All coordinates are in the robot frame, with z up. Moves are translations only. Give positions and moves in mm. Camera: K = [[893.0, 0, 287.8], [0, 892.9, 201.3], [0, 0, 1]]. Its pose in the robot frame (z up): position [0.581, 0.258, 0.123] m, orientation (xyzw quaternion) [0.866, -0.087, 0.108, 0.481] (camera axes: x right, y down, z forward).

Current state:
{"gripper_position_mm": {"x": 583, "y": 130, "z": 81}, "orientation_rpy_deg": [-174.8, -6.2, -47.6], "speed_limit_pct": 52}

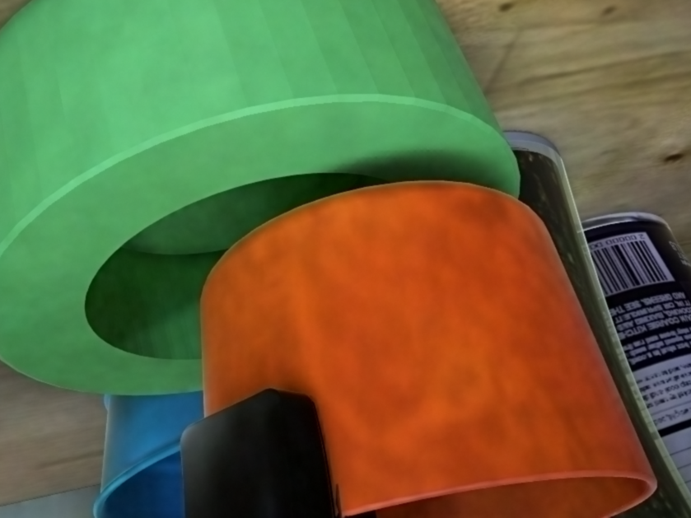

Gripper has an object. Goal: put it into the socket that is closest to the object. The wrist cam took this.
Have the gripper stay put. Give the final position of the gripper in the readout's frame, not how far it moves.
{"x": 583, "y": 130, "z": 81}

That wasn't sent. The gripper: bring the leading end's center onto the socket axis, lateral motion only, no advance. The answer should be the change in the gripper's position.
{"x": -20, "y": -9, "z": 0}
